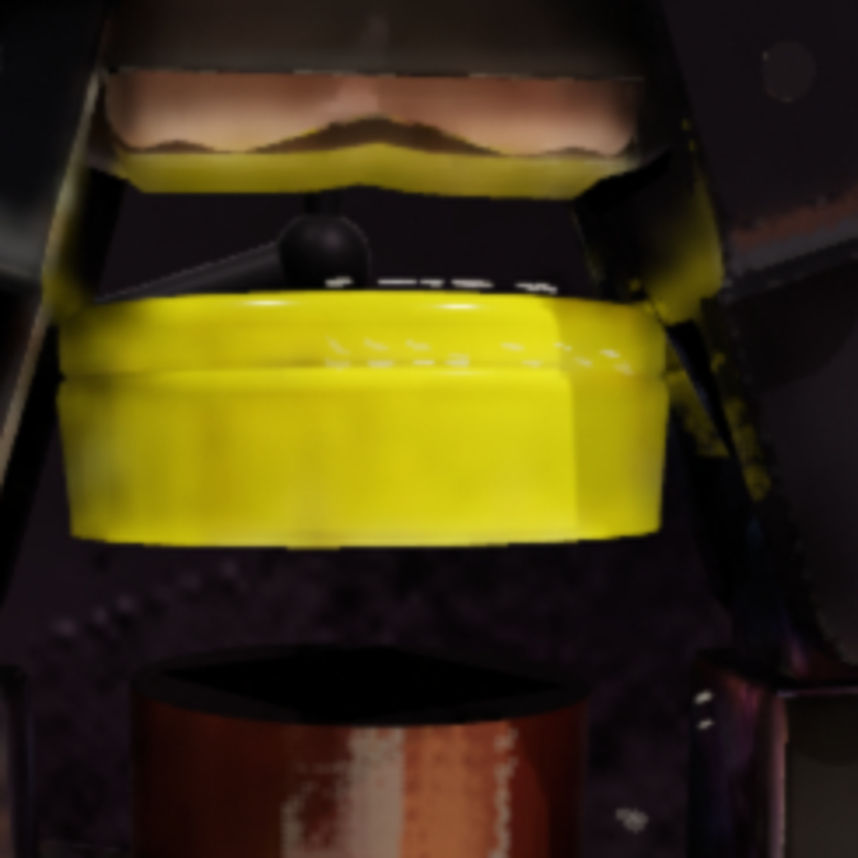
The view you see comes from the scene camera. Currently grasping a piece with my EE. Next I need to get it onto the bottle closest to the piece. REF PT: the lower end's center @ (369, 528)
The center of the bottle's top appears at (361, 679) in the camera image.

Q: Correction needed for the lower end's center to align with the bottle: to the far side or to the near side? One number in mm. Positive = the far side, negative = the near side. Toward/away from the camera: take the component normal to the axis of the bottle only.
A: +1.8
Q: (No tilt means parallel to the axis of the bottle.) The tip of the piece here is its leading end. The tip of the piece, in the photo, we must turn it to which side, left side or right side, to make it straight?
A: left
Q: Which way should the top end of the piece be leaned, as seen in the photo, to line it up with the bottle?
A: Right
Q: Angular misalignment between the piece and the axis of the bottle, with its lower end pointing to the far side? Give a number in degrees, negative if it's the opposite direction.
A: -2
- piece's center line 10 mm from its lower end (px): (366, 378)
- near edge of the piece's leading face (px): (368, 546)
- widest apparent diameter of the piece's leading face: 586 px
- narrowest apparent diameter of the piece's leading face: 32 px
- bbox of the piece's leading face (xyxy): [73, 515, 659, 546]
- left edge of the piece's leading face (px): (75, 531)
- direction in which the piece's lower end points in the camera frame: [0.01, 0.98, 0.18]
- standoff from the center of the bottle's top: 10.8 mm
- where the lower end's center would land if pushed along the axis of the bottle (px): (366, 684)
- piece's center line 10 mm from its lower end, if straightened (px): (371, 378)
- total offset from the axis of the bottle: 1.8 mm
